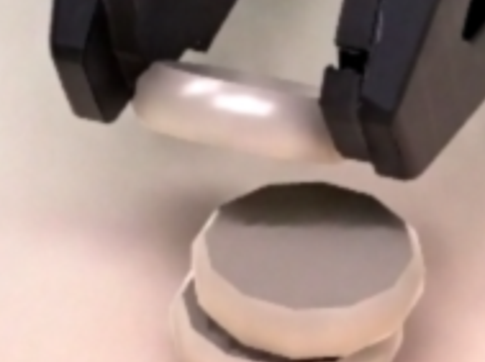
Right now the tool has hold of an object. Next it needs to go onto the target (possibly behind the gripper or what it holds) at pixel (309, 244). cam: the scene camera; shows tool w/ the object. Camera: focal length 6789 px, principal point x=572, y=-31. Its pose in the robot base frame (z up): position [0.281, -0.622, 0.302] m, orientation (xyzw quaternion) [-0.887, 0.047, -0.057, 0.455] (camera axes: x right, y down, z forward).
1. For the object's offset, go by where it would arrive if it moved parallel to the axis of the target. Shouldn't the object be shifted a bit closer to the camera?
Yes

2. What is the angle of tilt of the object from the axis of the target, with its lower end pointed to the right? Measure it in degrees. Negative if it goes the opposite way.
-9

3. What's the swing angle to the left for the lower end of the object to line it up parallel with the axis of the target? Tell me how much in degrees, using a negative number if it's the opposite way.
-9

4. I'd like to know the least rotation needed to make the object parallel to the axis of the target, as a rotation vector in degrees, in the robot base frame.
[31, -13, 0]

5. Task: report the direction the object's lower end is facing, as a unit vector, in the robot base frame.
[-0.21, -0.51, -0.83]

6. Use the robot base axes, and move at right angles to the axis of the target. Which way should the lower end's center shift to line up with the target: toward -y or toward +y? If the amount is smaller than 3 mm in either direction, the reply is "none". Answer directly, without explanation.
-y

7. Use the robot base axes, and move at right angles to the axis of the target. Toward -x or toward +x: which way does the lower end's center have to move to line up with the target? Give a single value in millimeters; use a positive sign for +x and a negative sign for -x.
4

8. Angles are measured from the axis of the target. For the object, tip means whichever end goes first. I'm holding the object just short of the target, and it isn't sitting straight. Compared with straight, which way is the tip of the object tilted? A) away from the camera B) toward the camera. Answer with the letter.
B

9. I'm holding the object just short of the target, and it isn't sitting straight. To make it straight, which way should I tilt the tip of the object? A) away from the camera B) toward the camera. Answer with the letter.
A
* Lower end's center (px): x=244, y=143
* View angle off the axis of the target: 52°
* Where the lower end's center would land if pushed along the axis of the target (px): x=242, y=204
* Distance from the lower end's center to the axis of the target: 6 mm
